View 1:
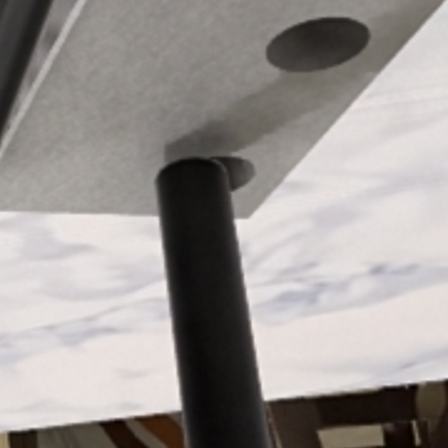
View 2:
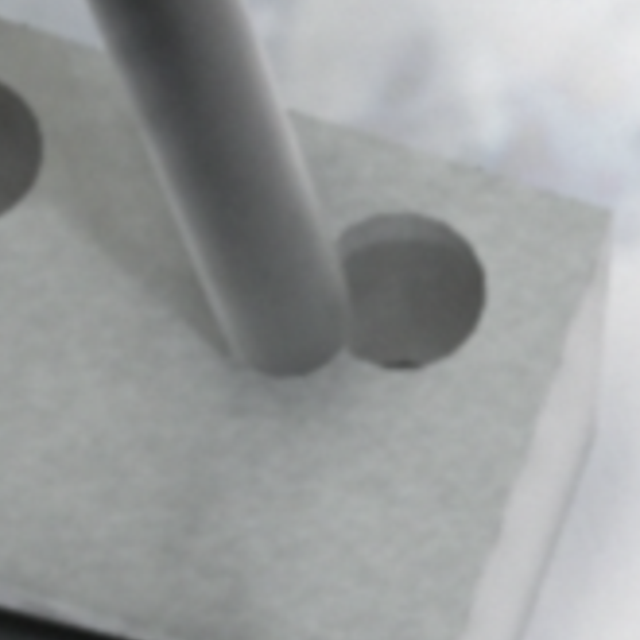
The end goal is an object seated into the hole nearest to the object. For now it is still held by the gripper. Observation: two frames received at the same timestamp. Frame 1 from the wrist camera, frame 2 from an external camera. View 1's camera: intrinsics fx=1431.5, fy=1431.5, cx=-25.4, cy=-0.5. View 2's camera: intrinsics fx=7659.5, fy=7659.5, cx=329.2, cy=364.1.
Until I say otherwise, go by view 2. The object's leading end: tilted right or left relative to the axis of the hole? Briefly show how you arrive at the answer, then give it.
Leading end at [288, 318]
50 mm back along its center line: [213, 121]
If it were straight, that would be at [286, 90]
The difference has a component of 72.6 px left
At about 11.85 px/mm, that's 72.6 / 11.85 = 6.1 mm
Its back end leans asin(6.1 / 50) = 7° that way, so its leading end points right
=> Right
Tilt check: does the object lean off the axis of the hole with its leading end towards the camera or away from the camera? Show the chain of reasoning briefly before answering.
Leading end at [288, 318]
50 mm back along its center line: [213, 121]
If it were straight, that would be at [286, 90]
The difference has a component of 29.5 px towards the camera
At about 10.8 px/mm, that's 29.5 / 10.8 = 2.7 mm
Its back end leans asin(2.7 / 50) = 3° that way, so its leading end points away from the camera
=> Away
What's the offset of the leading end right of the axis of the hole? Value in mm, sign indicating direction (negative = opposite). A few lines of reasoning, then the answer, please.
Leading end at [288, 318], hole at [400, 290]
Gap along the axis ≈ 4.2 mm
Pushed straight in, it lands at [288, 336]
Its miss has a component of 111.6 px left
Scale that way ≈ 10.97 px/mm
Offset = 111.6 / 10.97 = 10.2 mm
=> -10.2
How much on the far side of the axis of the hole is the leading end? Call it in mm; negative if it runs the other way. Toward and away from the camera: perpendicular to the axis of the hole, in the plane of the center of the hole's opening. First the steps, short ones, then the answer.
View 2: leading end at [288, 318], hole at [400, 290]
View 1: leading end at [190, 176], hole at [210, 177]
Let g be the gap along the axis, d the offset away from view 2's camera, and s the offset to the right in view 2
s ≈ -10.2 mm
In view 2 it looks -2.8 mm out along the axis: 0.39 g + 0.92 d + 0.02 s = -2.8
In view 1 it looks -0.8 mm out along the axis: 0.9 g + 0.06 d + 0.42 s = -0.8
Solving: g = 4.2 mm, d = -4.6 mm
=> -4.6
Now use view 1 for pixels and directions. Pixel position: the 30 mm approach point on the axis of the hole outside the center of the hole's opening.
[243, 344]
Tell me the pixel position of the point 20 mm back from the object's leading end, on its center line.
[205, 283]
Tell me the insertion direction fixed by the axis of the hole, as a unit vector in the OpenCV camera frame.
[-0.08, -0.83, 0.55]
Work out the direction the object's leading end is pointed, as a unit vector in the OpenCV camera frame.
[-0.02, -0.76, 0.65]
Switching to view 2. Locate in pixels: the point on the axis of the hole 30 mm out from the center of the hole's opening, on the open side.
[403, 156]
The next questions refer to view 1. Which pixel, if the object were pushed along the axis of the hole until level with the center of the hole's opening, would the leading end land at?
[186, 153]
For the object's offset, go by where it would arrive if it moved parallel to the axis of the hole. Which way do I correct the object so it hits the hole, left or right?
right
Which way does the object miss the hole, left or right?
left
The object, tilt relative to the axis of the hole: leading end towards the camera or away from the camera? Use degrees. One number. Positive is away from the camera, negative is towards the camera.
7
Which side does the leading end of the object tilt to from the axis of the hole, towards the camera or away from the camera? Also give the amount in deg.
7° away
